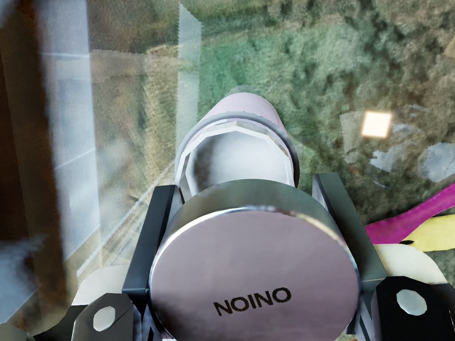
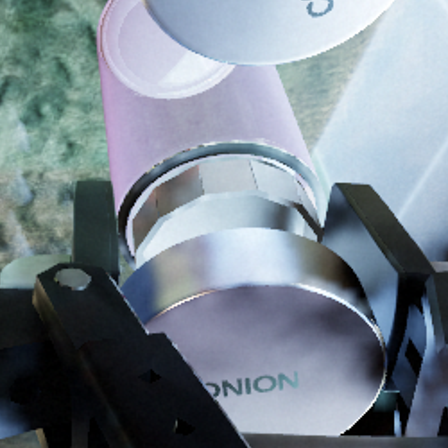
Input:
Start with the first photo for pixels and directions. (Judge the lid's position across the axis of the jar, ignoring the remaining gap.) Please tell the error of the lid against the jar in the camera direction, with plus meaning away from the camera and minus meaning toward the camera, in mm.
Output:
+9 mm

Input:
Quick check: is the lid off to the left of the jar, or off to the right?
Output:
It's off to the right.

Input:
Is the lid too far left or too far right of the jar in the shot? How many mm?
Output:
Right, 6 mm

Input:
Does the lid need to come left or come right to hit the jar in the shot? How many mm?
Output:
Left, 6 mm

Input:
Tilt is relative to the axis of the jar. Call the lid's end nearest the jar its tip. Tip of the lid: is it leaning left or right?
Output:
Left.

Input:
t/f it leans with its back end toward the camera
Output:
false

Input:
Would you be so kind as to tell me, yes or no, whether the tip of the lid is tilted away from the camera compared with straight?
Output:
No
